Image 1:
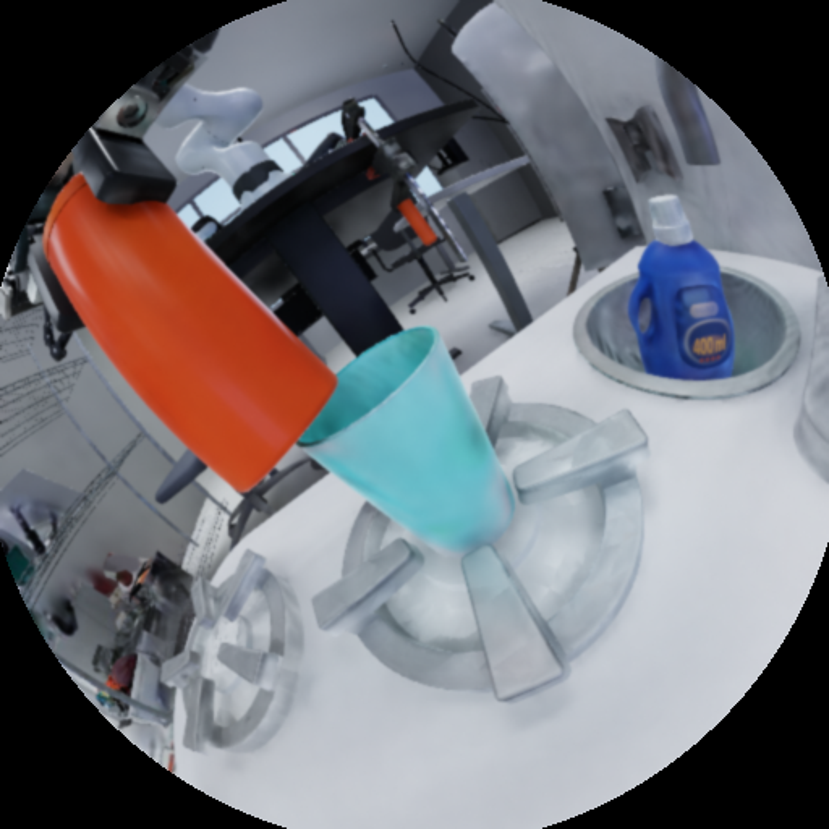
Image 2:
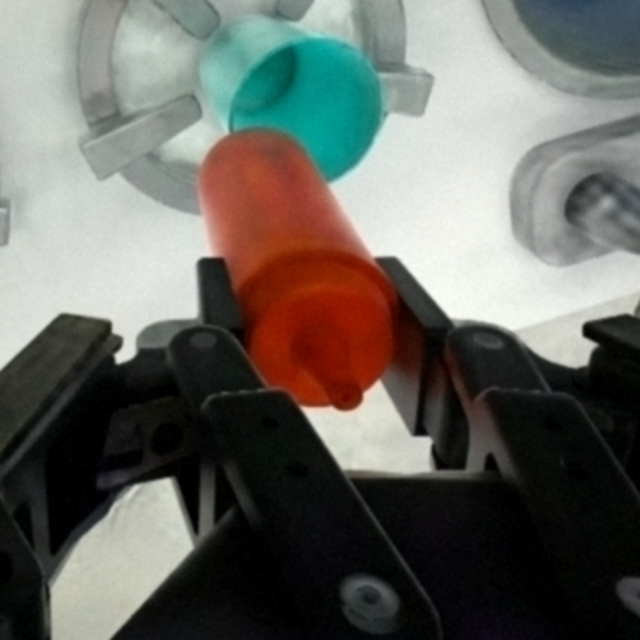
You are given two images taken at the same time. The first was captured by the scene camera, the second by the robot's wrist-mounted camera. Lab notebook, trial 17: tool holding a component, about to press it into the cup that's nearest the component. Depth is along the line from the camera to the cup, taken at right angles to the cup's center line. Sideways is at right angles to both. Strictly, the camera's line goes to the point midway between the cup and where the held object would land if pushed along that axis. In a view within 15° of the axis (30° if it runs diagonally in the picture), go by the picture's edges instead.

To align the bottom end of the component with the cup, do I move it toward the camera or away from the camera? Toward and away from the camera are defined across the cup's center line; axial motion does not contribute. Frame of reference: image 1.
away
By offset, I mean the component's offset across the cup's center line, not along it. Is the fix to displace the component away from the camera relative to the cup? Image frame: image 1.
Yes
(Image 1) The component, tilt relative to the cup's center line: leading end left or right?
right
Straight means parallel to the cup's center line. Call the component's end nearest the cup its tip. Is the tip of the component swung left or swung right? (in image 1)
It's swung right.
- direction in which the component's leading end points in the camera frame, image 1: [0.65, 0.67, 0.36]
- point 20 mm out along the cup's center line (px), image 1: (314,320)
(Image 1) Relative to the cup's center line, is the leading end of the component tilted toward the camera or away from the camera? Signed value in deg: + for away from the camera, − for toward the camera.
-8
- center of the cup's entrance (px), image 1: (360,378)
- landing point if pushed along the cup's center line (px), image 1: (300,446)
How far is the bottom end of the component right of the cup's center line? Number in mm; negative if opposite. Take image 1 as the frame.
-22.9
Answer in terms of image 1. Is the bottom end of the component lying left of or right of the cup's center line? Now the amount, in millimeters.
left, 22.9 mm
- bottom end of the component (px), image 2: (255,181)
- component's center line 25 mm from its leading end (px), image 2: (267,210)
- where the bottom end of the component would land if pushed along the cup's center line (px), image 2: (252,176)
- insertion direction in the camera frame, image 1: [0.53, 0.71, 0.47]
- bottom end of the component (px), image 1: (288,435)
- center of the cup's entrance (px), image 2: (307,117)
